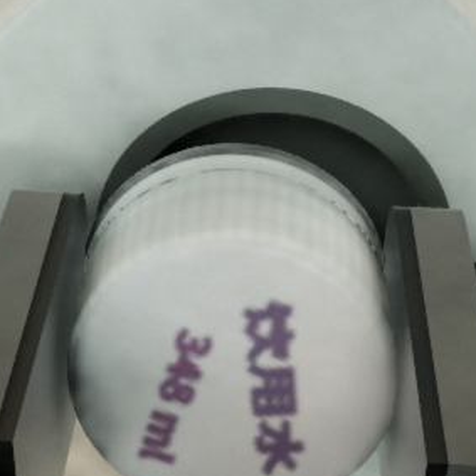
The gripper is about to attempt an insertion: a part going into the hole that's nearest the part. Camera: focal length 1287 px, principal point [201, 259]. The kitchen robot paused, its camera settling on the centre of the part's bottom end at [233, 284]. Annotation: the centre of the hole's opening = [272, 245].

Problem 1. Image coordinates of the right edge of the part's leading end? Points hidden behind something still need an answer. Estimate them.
[386, 295]
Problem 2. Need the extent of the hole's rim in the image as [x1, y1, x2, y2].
[121, 113, 425, 360]
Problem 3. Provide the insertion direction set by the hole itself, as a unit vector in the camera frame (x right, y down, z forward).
[0.08, -0.59, 0.81]
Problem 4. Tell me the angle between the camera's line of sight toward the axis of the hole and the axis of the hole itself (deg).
35
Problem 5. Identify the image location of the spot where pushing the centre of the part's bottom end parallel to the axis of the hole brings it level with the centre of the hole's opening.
[238, 231]
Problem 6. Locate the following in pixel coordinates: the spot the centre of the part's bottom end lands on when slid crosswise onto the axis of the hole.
[269, 299]
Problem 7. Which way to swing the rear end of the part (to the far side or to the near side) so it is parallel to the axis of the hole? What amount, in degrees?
9 degrees to the far side
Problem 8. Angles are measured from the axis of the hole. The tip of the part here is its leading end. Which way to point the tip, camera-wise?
Toward the camera.
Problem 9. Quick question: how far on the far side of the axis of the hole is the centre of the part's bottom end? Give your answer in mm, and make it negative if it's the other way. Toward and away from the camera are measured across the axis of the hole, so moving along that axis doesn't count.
-1.6
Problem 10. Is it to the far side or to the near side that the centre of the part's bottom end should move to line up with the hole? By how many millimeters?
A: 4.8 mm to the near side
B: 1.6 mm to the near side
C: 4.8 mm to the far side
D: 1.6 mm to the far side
D
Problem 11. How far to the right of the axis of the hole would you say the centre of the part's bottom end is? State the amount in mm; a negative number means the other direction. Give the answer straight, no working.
-3.8
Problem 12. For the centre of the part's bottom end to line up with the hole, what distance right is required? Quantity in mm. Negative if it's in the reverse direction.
3.8
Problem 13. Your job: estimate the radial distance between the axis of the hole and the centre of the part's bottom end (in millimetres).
4.1
